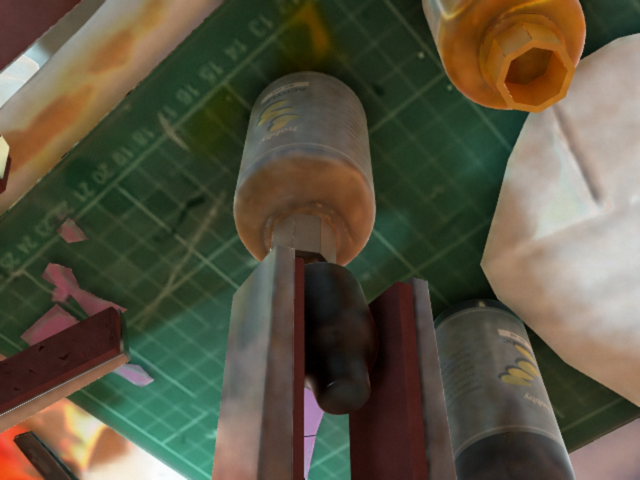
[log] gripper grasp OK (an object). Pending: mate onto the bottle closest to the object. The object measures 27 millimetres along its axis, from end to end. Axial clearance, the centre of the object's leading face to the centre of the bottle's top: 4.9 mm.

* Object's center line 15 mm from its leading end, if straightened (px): (313, 348)
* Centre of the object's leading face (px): (314, 298)
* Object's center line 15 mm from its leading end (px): (330, 350)
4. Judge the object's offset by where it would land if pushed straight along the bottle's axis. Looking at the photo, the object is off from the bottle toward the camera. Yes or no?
No
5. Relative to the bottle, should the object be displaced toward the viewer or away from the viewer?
Toward the viewer
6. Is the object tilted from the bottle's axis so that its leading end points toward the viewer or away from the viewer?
Toward
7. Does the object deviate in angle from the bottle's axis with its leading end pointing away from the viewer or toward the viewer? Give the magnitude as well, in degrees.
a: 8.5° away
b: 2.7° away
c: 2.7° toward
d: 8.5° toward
c
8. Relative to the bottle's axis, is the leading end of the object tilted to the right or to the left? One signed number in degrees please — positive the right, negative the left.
-12.1
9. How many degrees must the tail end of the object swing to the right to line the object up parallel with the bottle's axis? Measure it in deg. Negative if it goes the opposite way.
-12.1
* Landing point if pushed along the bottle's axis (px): (315, 284)
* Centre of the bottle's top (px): (301, 278)
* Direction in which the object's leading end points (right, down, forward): [-0.20, -0.58, 0.79]
